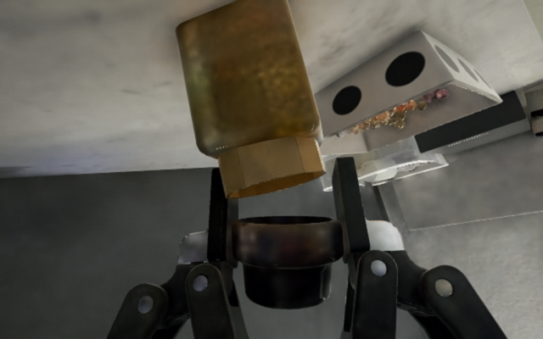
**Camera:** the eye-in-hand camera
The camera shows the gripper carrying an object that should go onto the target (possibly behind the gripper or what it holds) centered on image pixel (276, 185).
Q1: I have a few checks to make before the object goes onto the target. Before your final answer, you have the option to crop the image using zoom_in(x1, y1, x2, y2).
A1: zoom_in(180, 120, 380, 320)
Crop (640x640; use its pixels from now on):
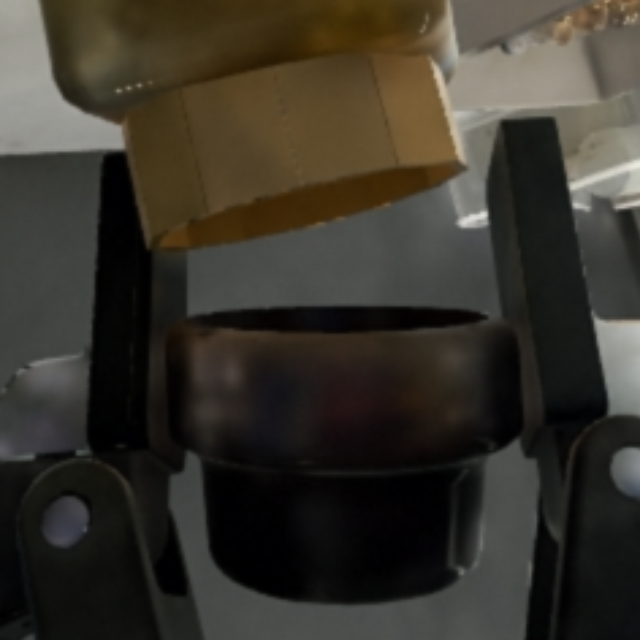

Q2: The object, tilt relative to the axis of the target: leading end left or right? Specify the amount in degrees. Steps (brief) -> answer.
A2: Leading end at (338, 316)
30 mm back along its center line: (342, 552)
If it were straight, that would be at (398, 552)
The difference has a component of 54.5 px left
At about 7.89 px/mm, that's 54.5 / 7.89 = 6.9 mm
Its back end leans asin(6.9 / 30) = 13° that way, so its leading end points right
Final answer: Right, 13°
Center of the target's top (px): (308, 209)
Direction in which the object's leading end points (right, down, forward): [-0.01, -1.00, 0.08]
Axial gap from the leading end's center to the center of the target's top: 12.8 mm
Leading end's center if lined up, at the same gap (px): (335, 316)
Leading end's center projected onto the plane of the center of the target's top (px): (314, 221)
